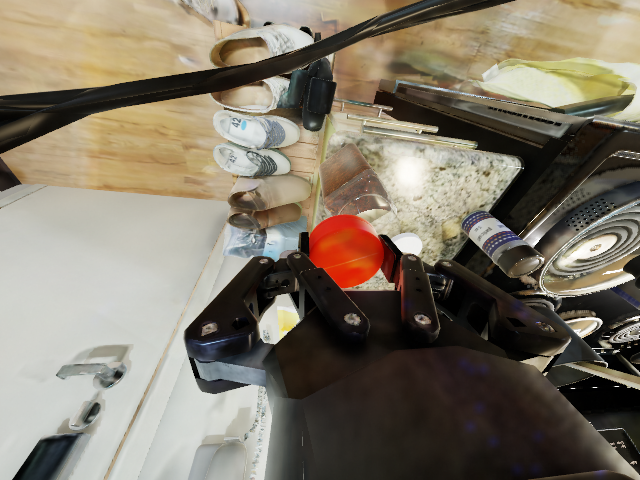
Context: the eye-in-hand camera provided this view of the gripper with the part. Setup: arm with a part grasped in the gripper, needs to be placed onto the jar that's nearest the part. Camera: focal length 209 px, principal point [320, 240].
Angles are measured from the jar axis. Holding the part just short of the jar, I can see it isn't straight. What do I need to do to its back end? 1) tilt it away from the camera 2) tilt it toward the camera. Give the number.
1
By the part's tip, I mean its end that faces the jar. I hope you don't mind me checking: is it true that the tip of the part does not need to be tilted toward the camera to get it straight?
No
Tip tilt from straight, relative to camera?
7° away from the camera.
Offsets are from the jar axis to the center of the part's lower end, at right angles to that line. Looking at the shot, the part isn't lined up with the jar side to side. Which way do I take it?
Right
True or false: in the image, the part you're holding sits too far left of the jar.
True
